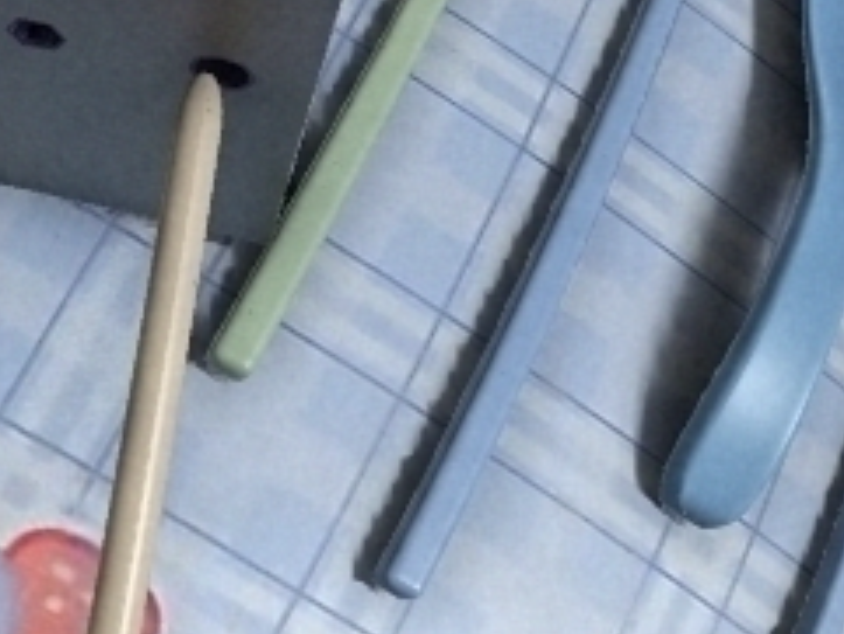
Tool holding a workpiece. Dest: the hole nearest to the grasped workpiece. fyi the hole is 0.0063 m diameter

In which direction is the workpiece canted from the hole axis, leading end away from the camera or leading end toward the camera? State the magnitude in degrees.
7° toward
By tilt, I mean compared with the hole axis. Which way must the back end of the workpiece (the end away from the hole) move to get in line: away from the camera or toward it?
Toward it
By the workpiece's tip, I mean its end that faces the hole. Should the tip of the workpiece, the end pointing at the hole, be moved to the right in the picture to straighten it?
Yes
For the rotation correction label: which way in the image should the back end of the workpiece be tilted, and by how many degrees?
Left, 5°
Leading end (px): [206, 72]
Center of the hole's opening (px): [221, 73]
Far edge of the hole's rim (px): [218, 85]
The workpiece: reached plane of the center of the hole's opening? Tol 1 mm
Yes
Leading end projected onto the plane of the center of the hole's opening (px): [206, 70]
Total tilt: 9°
